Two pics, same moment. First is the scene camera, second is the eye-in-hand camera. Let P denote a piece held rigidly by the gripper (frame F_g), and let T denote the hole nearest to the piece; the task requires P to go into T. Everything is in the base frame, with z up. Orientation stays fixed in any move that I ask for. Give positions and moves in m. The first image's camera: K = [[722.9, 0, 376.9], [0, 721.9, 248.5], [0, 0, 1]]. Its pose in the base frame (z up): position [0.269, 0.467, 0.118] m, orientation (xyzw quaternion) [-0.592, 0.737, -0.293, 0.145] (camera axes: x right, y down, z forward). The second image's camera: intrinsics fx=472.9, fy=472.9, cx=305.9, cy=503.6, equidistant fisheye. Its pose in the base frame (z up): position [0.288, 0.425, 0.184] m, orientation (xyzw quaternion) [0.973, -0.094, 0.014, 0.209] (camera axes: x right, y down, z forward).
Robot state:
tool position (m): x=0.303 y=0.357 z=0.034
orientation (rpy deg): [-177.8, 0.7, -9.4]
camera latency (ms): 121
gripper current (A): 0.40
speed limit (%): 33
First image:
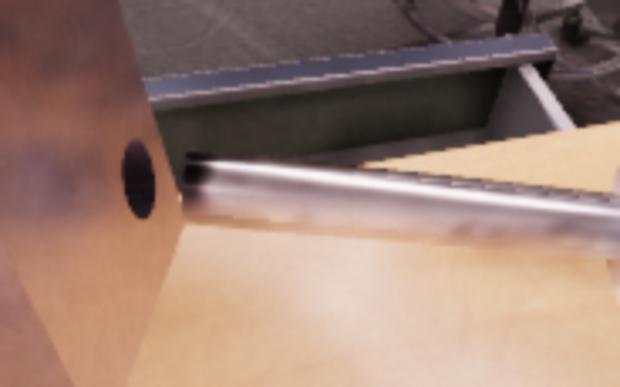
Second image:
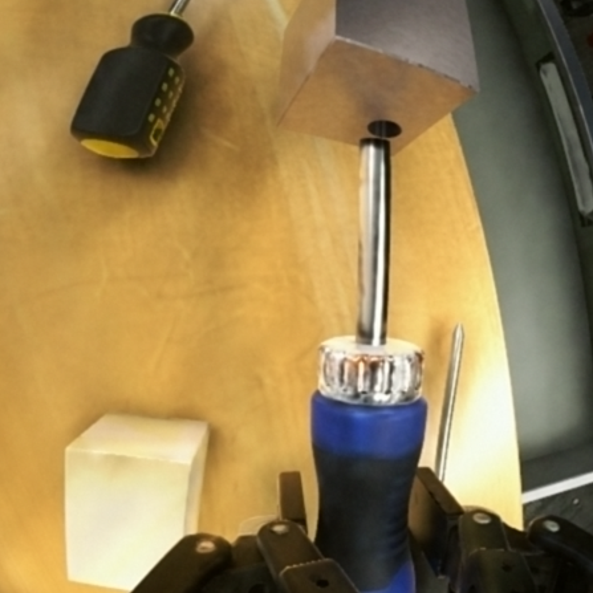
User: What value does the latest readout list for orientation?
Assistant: [-177.8, 0.7, -9.4]

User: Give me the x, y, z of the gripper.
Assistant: x=0.303 y=0.357 z=0.034

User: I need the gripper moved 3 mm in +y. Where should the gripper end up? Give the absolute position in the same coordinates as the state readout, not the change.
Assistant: x=0.303 y=0.360 z=0.034

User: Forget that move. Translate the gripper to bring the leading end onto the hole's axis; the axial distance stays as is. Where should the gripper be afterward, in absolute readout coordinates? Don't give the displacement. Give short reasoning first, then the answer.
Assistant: Now at x=0.303 y=0.357 z=0.034
Move by x=0.003 y=-0.001 z=-0.001
x: 0.303 + 0.003 = 0.306
y: 0.357 - 0.001 = 0.356
z: 0.034 - 0.001 = 0.033
Final answer: x=0.306 y=0.356 z=0.033
